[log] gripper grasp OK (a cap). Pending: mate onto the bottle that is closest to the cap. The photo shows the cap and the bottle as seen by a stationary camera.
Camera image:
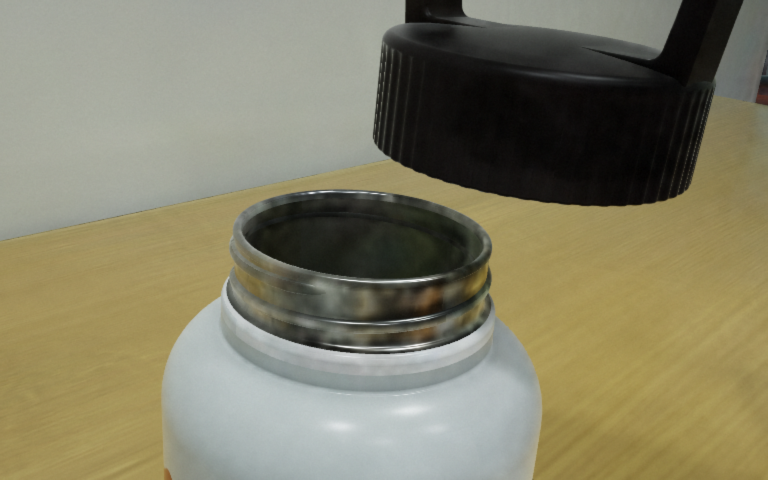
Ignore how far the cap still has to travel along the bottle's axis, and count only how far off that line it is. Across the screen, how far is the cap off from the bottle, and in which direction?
34.1 mm to the right
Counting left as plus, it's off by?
-34.1 mm
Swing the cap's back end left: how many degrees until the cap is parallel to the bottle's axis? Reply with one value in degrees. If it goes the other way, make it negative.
1
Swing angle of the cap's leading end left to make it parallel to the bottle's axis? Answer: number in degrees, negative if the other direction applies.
-1
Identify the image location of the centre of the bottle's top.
(364, 228)
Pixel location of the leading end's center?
(527, 154)
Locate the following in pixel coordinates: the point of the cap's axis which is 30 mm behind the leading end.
(552, 13)
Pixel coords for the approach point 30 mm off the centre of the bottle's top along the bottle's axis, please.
(374, 96)
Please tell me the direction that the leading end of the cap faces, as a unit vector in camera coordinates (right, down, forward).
[-0.10, 0.93, 0.37]
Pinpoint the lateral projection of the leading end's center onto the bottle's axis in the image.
(371, 141)
